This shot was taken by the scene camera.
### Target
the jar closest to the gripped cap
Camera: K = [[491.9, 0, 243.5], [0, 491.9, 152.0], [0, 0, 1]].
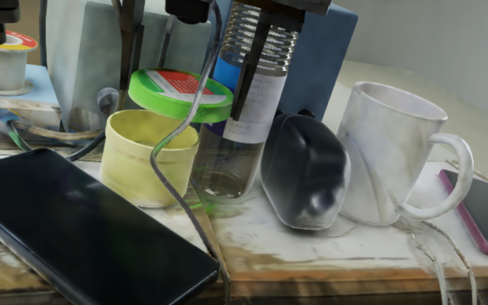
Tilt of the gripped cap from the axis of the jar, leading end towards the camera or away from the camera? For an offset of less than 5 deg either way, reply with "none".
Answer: none
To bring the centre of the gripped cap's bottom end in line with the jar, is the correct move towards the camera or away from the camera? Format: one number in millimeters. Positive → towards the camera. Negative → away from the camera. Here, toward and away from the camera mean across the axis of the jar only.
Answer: 2.3
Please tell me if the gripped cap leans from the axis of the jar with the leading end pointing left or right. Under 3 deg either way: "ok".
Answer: ok
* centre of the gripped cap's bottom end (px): [180, 101]
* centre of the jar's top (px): [154, 128]
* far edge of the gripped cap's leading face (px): [183, 85]
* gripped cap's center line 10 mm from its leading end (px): [183, 87]
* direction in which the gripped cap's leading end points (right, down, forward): [-0.25, 0.88, 0.40]
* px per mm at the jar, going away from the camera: 0.6
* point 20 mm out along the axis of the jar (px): [160, 102]
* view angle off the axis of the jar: 67 deg
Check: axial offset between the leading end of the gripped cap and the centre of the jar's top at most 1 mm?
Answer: no
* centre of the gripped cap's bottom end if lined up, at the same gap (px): [161, 98]
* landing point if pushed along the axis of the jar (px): [173, 131]
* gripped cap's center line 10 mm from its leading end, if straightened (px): [183, 87]
